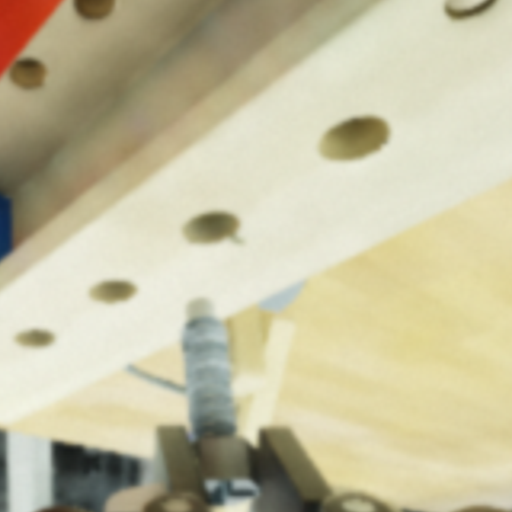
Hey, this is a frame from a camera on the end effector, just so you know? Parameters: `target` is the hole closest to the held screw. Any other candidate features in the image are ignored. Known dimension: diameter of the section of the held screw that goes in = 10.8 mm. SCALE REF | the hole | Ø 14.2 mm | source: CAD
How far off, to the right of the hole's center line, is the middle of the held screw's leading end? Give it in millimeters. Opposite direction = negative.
-5
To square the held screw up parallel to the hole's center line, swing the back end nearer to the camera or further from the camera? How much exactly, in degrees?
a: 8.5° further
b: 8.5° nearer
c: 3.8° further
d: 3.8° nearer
a
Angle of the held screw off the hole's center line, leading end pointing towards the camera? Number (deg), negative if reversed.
-8.5
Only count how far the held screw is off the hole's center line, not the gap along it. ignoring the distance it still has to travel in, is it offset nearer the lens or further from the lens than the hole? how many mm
further from the lens, 4 mm
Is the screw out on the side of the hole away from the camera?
Yes
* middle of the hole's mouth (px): x=211, y=228
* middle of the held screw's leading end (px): x=199, y=305
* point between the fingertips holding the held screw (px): x=218, y=466
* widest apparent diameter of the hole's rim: 58 px
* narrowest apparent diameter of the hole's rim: 31 px
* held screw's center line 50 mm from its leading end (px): x=220, y=488
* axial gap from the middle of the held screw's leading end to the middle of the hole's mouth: 19 mm
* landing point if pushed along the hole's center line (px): x=193, y=240
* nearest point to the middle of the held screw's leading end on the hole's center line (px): x=217, y=294
